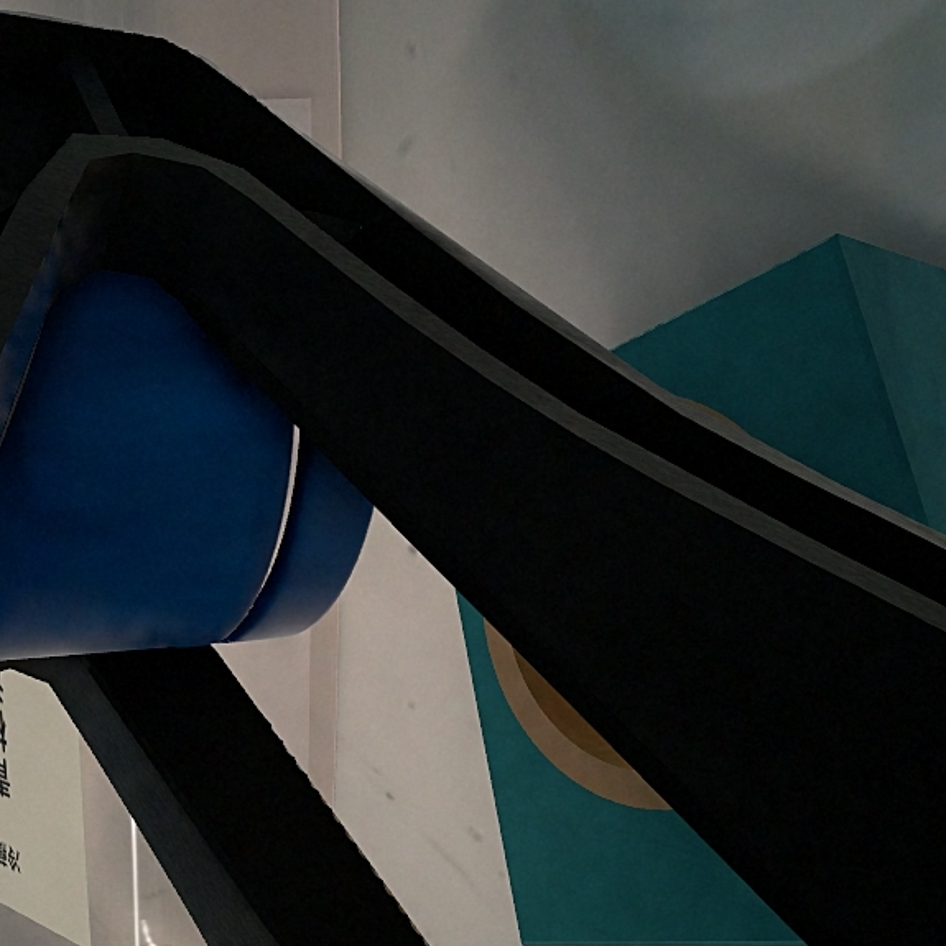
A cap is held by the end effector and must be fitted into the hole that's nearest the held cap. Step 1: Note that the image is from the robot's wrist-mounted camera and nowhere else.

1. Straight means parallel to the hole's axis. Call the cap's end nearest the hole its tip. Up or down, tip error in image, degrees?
Up 4°
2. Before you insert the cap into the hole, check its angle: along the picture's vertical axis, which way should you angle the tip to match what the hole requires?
Down
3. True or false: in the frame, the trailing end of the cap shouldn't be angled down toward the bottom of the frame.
True
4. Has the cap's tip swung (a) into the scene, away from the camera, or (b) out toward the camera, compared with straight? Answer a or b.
b
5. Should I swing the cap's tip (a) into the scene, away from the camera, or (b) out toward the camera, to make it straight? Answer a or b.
a
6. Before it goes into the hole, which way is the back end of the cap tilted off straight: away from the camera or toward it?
The back end is tilted 10° away from the camera.
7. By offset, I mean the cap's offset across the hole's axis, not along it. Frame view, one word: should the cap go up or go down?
down
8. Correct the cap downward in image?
Yes
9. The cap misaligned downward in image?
No
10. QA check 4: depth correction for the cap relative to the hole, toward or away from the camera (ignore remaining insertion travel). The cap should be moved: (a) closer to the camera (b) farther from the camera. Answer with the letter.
b
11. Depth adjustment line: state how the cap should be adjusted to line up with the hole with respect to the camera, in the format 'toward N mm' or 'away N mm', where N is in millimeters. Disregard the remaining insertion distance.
away 8.7 mm
